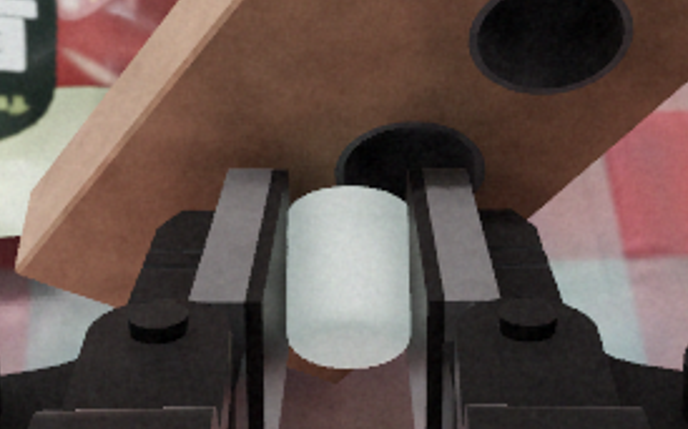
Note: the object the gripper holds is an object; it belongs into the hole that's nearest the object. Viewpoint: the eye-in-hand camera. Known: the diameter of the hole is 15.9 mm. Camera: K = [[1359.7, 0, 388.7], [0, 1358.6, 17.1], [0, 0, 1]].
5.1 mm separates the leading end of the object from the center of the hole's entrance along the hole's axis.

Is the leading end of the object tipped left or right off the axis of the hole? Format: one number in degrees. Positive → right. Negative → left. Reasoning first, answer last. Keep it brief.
Leading end at (350, 217)
10 mm back along its center line: (349, 296)
If it were straight, that would be at (351, 288)
The difference has a component of 2.7 px left
At about 8.96 px/mm, that's 2.7 / 8.96 = 0.3 mm
Its tail end leans asin(0.3 / 10) = 2° that way, so its leading end points right
Final answer: 2
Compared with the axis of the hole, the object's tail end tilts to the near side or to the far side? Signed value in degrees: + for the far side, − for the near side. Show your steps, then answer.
Leading end at (350, 217)
10 mm back along its center line: (349, 296)
If it were straight, that would be at (351, 288)
The difference has a component of 9.0 px to the far side
At about 5.36 px/mm, that's 9.0 / 5.36 = 1.7 mm
Its tail end leans asin(1.7 / 10) = 10° that way, so its leading end points to the near side
Final answer: 10
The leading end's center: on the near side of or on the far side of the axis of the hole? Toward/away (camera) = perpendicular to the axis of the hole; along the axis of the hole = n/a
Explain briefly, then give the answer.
Leading end at (350, 217), hole at (410, 172)
Gap along the axis ≈ 5.1 mm
Pushed straight in, it lands at (349, 183)
Its miss has a component of 8.4 px to the far side
Scale that way ≈ 5.5 px/mm
Offset = 8.4 / 5.5 = 1.5 mm
Final answer: far side
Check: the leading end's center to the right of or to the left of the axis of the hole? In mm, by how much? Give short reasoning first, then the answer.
Leading end at (350, 217), hole at (410, 172)
Gap along the axis ≈ 5.1 mm
Pushed straight in, it lands at (349, 183)
Its miss has a component of 60.7 px left
Scale that way ≈ 8.41 px/mm
Offset = 60.7 / 8.41 = 7.2 mm
Final answer: left, 7.2 mm
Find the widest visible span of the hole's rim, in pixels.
134 px
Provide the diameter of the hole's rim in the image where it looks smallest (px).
88 px
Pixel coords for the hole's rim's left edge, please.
(342, 175)
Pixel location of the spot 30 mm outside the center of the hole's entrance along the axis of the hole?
(423, 395)
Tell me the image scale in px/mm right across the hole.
8.4
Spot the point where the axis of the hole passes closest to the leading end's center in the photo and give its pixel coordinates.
(412, 206)
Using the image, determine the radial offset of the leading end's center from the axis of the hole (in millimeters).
7.4 mm
